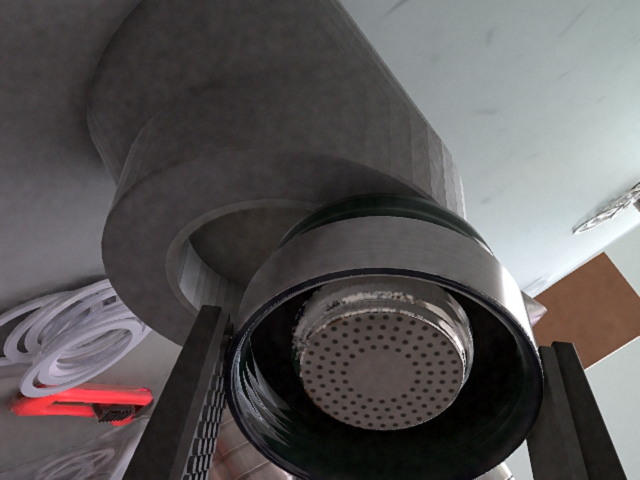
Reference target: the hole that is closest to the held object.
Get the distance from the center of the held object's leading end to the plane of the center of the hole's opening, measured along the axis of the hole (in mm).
9
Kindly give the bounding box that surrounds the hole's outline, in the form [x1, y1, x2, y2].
[175, 206, 396, 342]
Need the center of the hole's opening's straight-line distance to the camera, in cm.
20.0 cm
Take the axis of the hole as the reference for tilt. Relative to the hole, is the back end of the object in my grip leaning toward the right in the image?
No
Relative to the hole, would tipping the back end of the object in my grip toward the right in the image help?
Yes
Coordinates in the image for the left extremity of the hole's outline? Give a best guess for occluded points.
[176, 276]
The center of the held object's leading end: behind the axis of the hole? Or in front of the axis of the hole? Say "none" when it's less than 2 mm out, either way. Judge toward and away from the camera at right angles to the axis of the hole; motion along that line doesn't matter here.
In front
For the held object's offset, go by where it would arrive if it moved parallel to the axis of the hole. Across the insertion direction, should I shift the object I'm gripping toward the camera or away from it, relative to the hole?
I should shift it away from the camera.
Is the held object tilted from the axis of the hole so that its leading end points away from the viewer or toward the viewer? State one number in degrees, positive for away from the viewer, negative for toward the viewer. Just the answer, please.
16.0
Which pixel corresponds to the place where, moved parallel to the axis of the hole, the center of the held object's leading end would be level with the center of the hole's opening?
[381, 263]
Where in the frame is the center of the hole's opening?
[286, 282]
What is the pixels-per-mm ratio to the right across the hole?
3.6
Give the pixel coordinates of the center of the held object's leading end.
[381, 292]
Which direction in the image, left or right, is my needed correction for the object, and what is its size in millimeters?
Left, 26 mm
